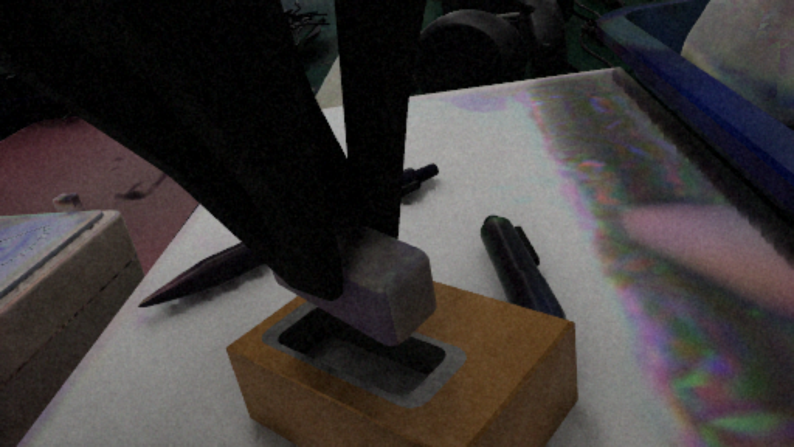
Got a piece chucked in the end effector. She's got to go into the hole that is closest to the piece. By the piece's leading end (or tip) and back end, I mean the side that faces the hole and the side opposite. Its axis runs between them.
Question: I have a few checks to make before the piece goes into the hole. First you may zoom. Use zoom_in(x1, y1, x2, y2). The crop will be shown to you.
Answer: zoom_in(140, 117, 470, 447)
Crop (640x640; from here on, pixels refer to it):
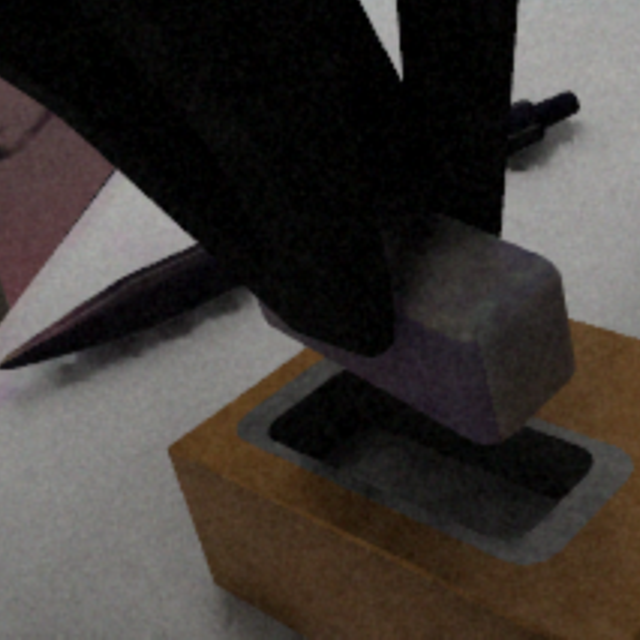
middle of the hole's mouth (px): (422, 443)
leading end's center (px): (415, 350)
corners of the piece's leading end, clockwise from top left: (263, 327), (349, 261), (584, 376), (497, 461)
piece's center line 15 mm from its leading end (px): (387, 246)
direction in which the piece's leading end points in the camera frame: [0.16, 0.79, 0.59]
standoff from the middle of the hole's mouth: 9.5 mm
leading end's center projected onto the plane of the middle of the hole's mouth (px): (431, 419)
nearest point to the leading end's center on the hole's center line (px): (406, 374)
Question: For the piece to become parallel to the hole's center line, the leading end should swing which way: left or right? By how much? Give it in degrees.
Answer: left, 2°
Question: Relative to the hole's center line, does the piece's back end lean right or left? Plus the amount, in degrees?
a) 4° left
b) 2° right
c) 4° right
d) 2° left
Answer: d
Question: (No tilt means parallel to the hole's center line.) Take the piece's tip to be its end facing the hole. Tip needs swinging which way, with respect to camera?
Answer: Toward the camera.
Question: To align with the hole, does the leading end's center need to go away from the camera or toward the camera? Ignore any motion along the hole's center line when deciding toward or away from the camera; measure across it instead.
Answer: toward
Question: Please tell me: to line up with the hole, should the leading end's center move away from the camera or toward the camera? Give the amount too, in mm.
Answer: toward, 4.2 mm
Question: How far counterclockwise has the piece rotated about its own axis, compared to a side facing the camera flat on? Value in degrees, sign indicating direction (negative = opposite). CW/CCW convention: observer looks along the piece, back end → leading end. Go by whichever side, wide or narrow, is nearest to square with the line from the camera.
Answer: 35
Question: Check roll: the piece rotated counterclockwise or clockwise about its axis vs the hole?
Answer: clockwise
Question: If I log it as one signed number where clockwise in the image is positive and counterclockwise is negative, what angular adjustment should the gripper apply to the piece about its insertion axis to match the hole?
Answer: -4°
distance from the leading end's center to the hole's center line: 4.5 mm
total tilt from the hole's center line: 9°
